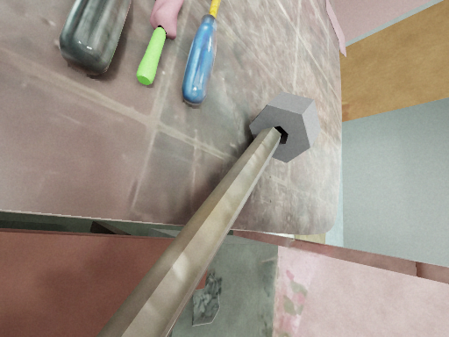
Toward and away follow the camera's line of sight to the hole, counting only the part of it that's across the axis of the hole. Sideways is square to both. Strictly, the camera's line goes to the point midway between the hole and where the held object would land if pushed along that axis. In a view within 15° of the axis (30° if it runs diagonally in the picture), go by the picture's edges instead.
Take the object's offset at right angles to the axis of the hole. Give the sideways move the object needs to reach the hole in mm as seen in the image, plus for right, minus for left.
+5 mm
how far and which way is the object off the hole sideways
5 mm left
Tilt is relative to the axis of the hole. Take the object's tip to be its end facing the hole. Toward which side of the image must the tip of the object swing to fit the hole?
Right
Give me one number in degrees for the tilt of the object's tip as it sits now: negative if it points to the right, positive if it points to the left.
+4.0°
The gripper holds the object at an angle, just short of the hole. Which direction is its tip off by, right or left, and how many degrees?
Left, 4.0 degrees
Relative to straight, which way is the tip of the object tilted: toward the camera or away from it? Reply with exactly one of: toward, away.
away
